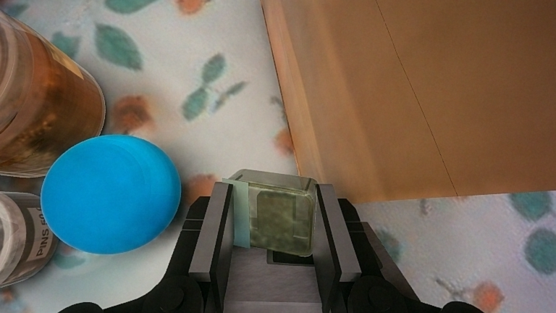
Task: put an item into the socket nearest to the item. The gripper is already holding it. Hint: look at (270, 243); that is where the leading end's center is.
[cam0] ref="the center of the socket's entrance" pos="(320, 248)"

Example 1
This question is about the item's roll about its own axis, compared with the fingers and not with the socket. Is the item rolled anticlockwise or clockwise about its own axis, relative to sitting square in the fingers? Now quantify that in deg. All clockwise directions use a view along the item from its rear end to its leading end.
clockwise, 16 degrees
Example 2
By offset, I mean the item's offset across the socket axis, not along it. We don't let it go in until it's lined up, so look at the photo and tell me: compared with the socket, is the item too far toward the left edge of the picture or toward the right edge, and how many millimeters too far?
Toward the left edge, 20.1 mm
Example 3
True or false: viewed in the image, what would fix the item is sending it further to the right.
True
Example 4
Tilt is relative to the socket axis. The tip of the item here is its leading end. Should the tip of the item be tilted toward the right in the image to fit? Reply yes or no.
no
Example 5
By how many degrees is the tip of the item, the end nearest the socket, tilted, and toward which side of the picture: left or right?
2° to the right
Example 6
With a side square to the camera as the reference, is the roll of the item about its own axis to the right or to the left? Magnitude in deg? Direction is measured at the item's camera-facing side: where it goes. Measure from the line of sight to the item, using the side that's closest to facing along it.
left, 15 degrees
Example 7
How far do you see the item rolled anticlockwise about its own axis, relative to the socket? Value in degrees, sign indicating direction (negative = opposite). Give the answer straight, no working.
-16
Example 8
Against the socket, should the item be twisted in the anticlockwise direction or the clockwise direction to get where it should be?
anticlockwise
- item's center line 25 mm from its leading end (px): (271, 186)
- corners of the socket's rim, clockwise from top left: (272, 232), (360, 235), (378, 267), (272, 264)
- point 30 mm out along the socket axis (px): (330, 178)
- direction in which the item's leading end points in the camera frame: [-0.02, 0.95, 0.30]
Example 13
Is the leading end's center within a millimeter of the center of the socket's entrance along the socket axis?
yes
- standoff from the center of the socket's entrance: 0.8 mm
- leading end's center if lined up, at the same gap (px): (321, 246)
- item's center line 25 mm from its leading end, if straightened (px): (274, 186)
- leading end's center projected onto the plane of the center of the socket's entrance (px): (270, 245)
